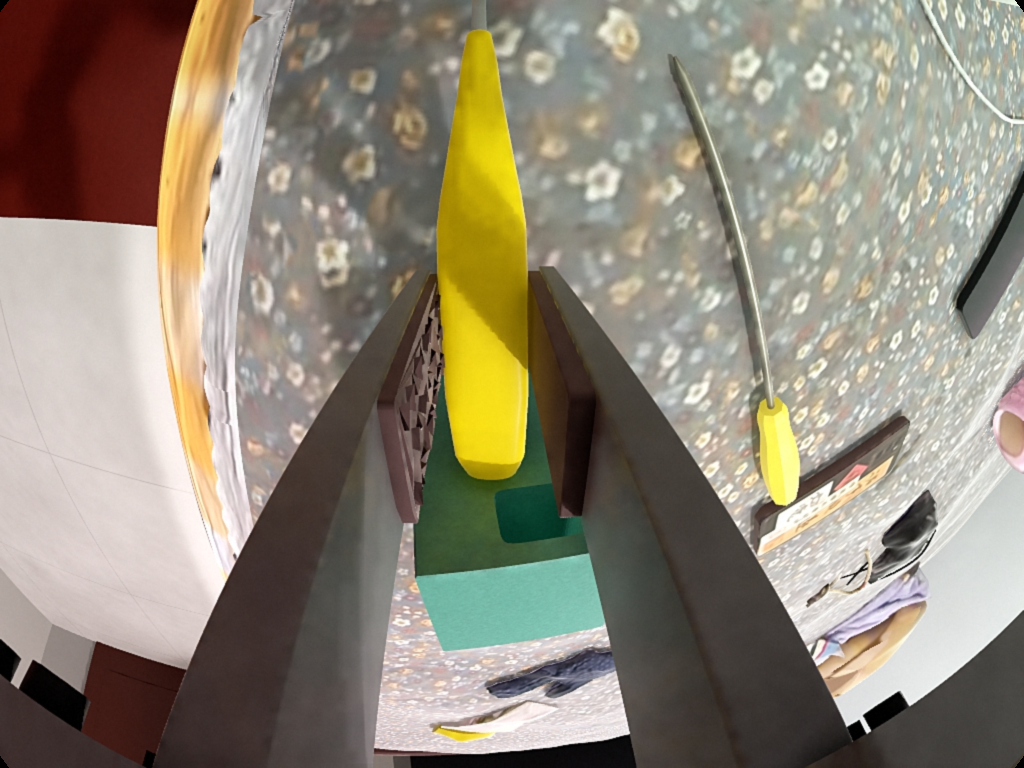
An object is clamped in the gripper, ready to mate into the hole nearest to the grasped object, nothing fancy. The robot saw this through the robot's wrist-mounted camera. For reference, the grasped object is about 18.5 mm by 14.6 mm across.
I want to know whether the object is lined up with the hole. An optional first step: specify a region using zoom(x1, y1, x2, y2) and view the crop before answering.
zoom(320, 230, 710, 620)
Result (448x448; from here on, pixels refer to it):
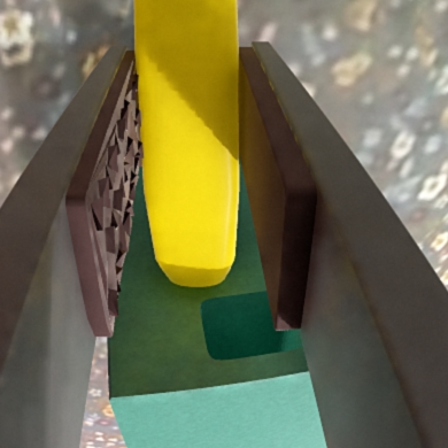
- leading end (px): (197, 273)
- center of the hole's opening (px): (251, 323)
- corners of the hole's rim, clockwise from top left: (197, 299), (288, 287), (309, 347), (209, 362)
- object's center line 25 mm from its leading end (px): (192, 172)
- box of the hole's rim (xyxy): [197, 287, 309, 362]
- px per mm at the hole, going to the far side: 3.8
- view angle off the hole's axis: 37°
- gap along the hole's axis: 1.7 mm
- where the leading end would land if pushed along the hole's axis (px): (197, 278)
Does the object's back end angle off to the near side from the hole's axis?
no
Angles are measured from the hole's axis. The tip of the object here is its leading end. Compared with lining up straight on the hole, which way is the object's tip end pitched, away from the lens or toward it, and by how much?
Toward the lens, 10°
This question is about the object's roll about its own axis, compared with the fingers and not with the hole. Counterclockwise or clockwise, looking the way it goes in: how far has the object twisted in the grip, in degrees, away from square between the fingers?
clockwise, 5 degrees
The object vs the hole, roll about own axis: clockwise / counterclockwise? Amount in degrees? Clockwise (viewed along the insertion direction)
11° clockwise
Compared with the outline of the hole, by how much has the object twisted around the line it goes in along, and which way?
Clockwise, 11°.
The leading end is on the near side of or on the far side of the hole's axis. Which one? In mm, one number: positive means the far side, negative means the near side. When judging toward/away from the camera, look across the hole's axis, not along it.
12.7
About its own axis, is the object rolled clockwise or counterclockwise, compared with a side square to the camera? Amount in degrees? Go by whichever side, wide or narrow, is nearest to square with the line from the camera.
5° clockwise
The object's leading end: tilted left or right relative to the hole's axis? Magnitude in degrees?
1° right
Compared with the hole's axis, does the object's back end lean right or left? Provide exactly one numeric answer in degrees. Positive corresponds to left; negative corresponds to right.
1
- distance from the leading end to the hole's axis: 17.4 mm
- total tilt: 10°
